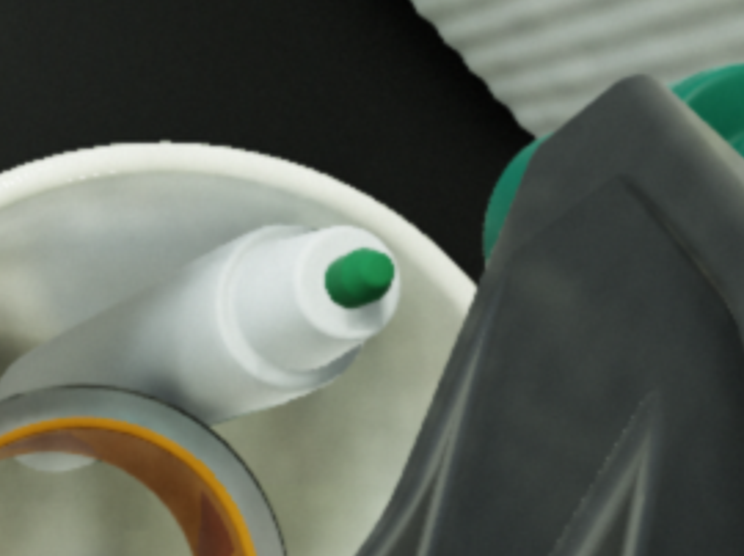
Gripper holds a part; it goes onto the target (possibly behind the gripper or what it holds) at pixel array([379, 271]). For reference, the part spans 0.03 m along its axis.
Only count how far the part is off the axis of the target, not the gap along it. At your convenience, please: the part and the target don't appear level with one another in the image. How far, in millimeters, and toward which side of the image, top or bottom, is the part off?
Toward the bottom, 1 mm

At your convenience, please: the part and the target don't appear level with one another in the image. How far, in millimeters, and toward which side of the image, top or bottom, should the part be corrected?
Toward the top, 1 mm

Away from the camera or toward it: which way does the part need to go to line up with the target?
away
